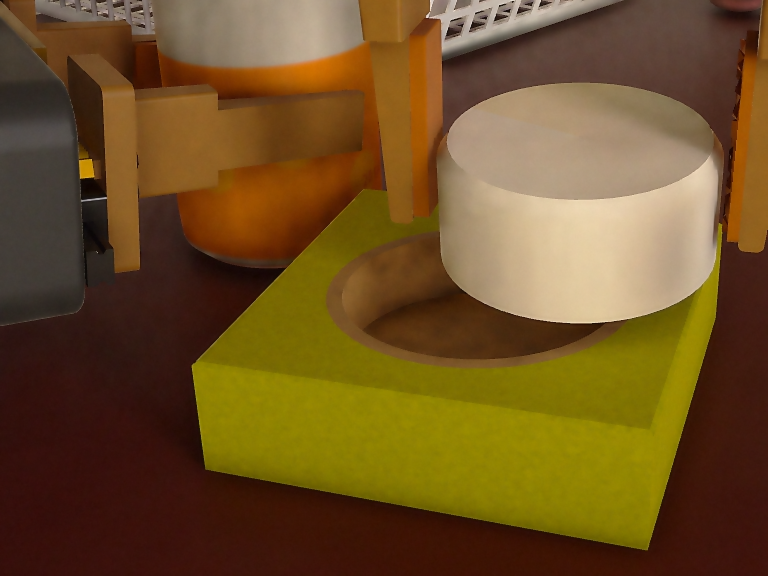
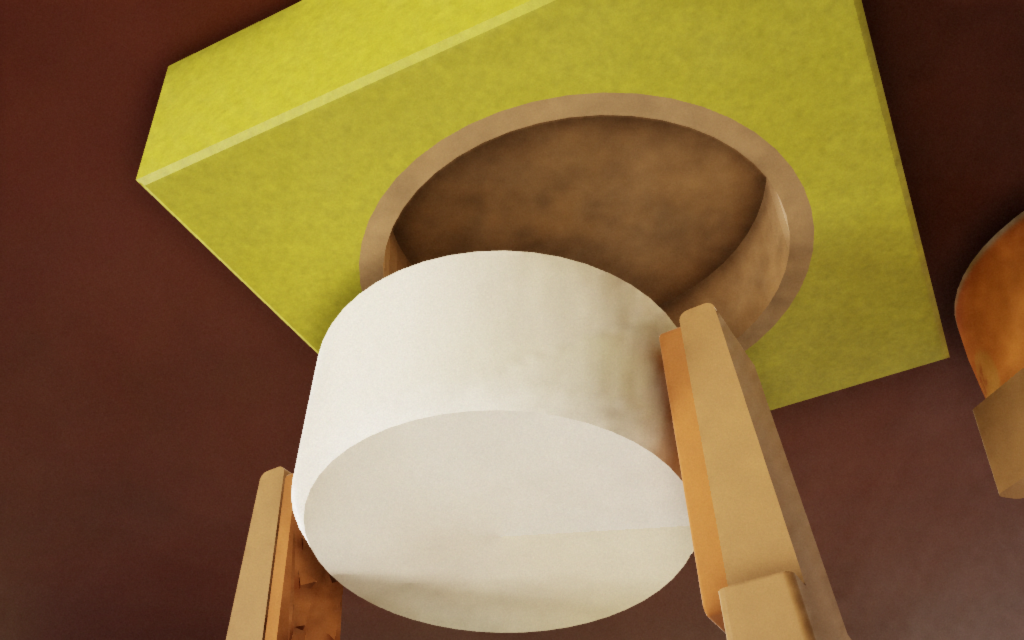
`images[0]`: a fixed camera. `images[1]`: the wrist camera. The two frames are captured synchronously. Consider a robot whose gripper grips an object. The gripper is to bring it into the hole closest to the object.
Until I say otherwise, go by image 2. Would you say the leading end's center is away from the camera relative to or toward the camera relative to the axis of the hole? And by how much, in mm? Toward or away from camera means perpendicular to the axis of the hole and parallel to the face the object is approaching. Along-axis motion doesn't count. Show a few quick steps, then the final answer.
Image 2: leading end at (504, 391), hole at (586, 276)
Image 1: leading end at (576, 247), hole at (480, 290)
Let g be the gap along the axis, d the offset away from image 2's camera, and s the offset to the right in image 2
s ≈ -12.3 mm
In image 2 it looks 14.1 mm out along the axis: 0.74 g + 0.67 d + 0.04 s = 14.1
In image 1 it looks 18.3 mm across the axis (right is positive): 0.62 d - 0.79 s = 18.3
Solving: g = 7.2 mm, d = 13.8 mm
Answer: Away, 13.8 mm
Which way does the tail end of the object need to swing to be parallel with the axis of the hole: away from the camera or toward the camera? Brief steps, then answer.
If it were straight, the object would be seen about 54° from end-on
It's seen about 49° from end-on
Its tail end leans 54 - 49 = 5° toward the camera, so its leading end points away from the camera
Answer: Away
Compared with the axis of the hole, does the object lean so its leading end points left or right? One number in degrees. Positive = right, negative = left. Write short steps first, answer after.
Leading end at (504, 391)
20 mm back along its center line: (501, 514)
If it were straight, that would be at (511, 520)
The difference has a component of 8.8 px left
At about 8.05 px/mm, that's 8.8 / 8.05 = 1.1 mm
Its tail end leans asin(1.1 / 20) = 3° that way, so its leading end points right
Answer: 3
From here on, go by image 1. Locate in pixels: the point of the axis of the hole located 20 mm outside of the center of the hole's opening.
(478, 193)
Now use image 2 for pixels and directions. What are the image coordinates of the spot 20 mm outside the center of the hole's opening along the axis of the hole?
(602, 400)
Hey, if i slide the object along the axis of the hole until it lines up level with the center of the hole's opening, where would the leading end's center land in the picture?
(502, 351)
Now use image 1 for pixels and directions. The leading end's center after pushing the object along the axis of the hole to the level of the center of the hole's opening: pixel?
(575, 280)
